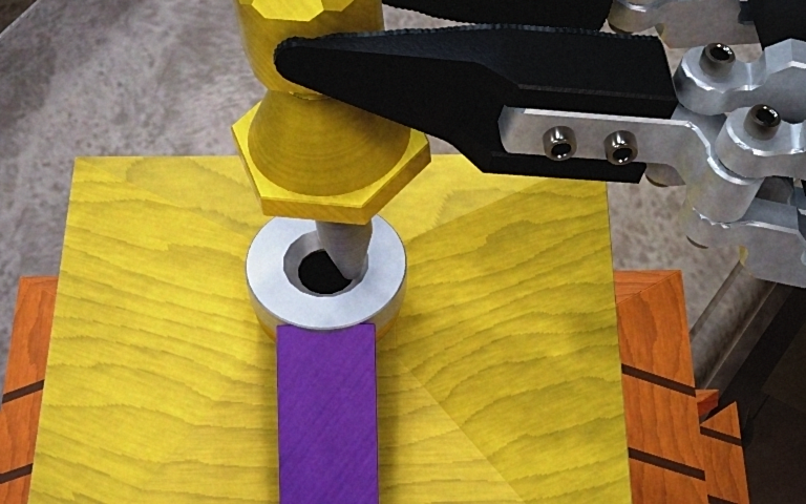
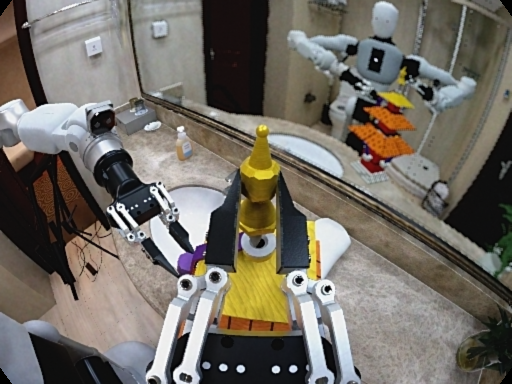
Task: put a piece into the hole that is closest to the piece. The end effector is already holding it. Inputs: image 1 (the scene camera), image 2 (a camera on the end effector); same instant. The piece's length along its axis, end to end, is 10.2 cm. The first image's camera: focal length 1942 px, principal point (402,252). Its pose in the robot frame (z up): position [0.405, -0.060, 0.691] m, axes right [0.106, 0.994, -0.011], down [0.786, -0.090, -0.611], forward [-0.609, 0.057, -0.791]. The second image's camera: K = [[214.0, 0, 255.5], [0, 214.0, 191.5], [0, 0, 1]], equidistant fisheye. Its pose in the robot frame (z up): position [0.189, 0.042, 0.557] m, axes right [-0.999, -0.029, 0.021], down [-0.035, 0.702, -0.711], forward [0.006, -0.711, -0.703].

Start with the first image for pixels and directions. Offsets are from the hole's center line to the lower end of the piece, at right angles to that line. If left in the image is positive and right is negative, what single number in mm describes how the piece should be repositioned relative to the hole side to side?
+5 mm
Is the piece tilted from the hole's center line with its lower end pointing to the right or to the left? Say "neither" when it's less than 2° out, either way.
right
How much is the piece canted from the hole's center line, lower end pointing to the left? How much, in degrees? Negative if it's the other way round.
-4
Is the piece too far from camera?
No
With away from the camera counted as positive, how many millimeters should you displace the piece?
3 mm
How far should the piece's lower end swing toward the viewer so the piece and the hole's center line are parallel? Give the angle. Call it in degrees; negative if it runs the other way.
-1
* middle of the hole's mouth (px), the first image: (325,262)
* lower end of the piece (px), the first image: (351,272)
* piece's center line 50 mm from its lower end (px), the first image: (321,85)
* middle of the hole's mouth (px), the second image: (258,241)
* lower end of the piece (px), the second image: (254,245)
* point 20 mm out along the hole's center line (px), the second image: (259,227)
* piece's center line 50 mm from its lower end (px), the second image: (257,200)
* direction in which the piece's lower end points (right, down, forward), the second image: [-0.04, 0.76, 0.65]
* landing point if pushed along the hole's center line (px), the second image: (254,245)
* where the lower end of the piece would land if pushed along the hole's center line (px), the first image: (351,274)
